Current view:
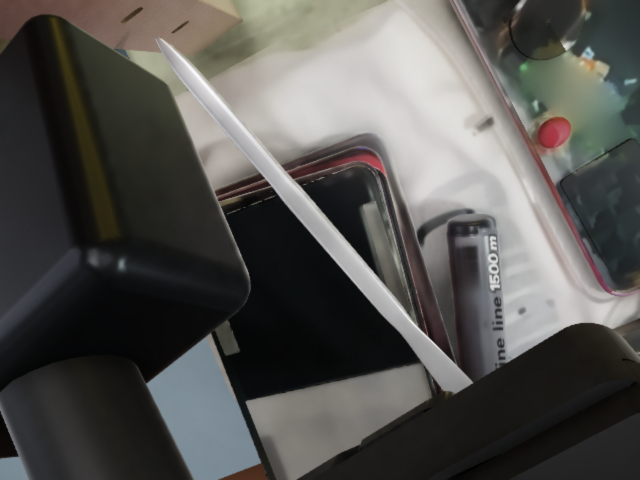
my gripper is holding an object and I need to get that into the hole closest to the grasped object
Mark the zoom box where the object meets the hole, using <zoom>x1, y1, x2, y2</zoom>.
<zoom>80, 0, 260, 180</zoom>
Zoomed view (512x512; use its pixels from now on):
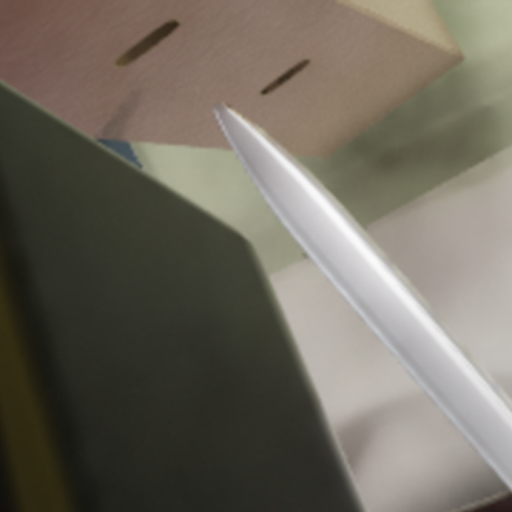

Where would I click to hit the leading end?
(216, 104)

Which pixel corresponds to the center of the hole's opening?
(147, 43)

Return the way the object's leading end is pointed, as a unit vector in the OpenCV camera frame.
[-0.64, -0.74, -0.21]

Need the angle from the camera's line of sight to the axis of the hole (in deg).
74

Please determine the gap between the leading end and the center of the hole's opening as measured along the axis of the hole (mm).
6.4

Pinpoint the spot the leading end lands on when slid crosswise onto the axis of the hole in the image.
(193, 111)

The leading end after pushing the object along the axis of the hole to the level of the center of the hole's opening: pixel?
(172, 38)

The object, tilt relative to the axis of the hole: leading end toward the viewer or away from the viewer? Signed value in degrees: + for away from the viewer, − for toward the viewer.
2

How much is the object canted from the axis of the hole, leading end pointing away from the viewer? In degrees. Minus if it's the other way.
2

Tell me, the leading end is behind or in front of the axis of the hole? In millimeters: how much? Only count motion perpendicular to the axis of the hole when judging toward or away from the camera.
2.5 mm behind
